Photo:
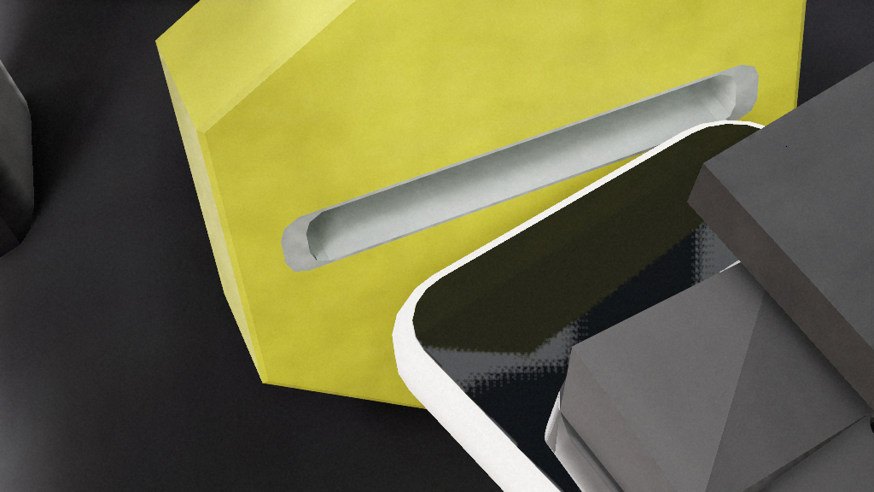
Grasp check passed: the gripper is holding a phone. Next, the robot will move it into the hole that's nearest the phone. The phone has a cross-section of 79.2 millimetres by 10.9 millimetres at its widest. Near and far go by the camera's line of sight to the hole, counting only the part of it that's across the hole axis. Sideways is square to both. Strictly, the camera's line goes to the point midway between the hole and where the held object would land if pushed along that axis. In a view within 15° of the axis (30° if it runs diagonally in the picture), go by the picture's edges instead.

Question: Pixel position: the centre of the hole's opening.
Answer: (527, 166)
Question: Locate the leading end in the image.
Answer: (559, 216)
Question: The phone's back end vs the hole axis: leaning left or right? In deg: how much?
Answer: right, 12.7 degrees
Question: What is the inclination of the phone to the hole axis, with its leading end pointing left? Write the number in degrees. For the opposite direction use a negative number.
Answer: 12.7
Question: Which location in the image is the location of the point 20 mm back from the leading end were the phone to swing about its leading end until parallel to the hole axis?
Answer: (612, 297)
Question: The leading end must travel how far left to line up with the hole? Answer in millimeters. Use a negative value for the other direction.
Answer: -0.3
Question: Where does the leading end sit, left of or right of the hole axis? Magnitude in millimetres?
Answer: left, 0.3 mm
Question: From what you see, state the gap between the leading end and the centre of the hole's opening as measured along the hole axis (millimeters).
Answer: 13.0 mm
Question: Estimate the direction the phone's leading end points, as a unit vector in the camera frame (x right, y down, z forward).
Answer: [-0.58, -0.56, 0.59]
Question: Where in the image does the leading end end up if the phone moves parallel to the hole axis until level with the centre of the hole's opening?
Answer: (526, 167)
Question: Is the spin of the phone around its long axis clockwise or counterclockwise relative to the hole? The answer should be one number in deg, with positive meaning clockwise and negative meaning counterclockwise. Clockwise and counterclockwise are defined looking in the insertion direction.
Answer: 1.2
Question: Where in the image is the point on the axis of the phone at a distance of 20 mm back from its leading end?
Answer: (637, 285)
